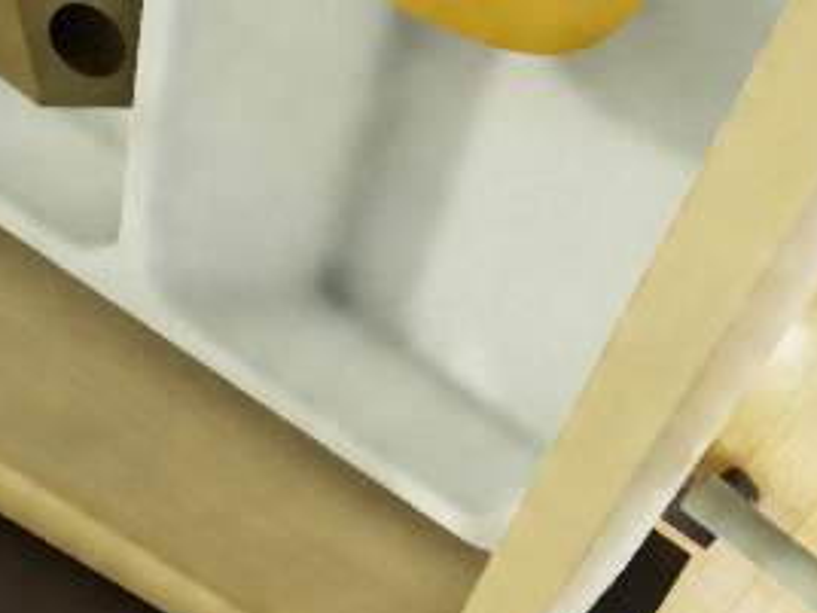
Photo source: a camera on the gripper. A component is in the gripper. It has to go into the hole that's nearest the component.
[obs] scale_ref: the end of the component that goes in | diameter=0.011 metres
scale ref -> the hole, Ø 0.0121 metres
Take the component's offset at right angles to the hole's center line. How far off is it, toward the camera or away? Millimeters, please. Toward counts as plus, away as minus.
-1.8 mm
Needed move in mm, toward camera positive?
1.8 mm
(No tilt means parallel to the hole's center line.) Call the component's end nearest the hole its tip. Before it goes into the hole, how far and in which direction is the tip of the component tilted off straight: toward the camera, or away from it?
4° away from the camera
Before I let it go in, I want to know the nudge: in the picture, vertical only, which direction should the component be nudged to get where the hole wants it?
Down
